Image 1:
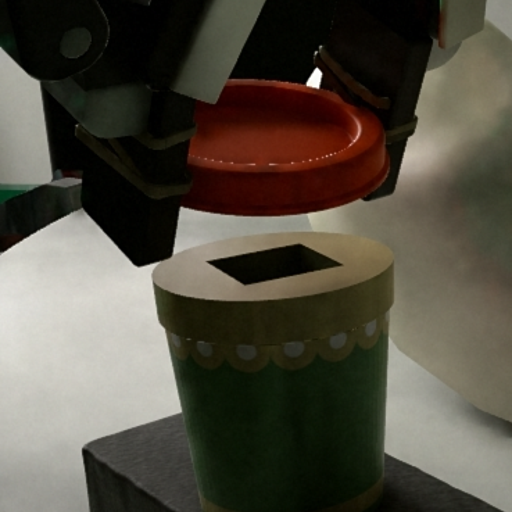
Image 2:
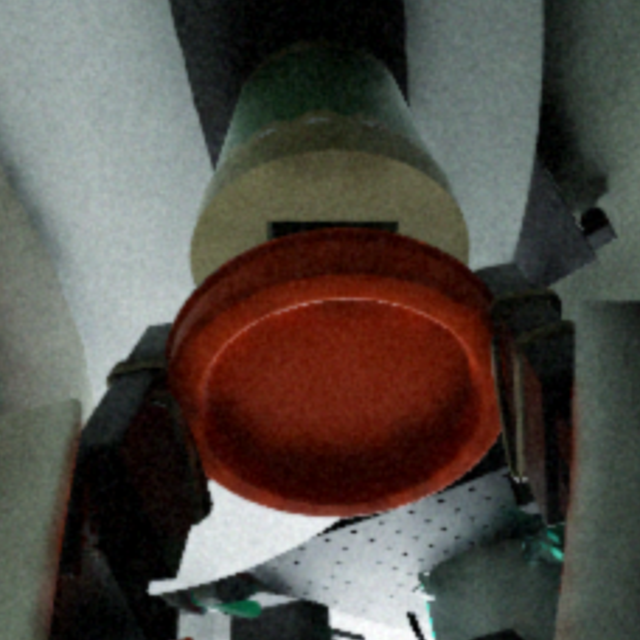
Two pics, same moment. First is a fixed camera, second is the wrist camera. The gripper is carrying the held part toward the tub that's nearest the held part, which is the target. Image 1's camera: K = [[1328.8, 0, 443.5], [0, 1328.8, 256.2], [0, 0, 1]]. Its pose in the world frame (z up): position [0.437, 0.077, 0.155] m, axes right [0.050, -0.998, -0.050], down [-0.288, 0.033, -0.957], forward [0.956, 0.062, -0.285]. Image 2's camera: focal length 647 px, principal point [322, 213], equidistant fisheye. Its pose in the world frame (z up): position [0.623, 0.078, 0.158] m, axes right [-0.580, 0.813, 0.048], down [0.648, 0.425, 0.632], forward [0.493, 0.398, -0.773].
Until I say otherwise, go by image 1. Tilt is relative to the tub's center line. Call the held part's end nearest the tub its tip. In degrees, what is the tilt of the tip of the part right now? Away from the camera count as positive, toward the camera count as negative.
+11°

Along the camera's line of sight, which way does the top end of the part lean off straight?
Toward the camera

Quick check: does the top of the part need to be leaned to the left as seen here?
Yes.

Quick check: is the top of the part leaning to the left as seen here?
No.

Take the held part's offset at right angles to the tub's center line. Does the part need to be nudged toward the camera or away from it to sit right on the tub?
Toward it

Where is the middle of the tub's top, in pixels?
[273, 262]

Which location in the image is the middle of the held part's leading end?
[254, 159]

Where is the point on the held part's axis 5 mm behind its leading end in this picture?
[254, 134]

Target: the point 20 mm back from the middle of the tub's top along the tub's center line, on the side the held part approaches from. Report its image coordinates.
[264, 161]

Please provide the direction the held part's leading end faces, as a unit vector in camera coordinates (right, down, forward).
[-0.08, 0.89, 0.45]

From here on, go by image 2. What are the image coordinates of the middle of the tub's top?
[331, 268]

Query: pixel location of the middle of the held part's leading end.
[339, 381]

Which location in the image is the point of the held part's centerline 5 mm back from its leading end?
[341, 404]

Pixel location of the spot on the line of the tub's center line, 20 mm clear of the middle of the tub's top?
[339, 365]

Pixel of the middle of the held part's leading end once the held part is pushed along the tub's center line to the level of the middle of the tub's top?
[331, 286]

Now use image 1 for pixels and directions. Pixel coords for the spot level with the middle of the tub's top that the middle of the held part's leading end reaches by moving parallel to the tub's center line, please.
[263, 257]
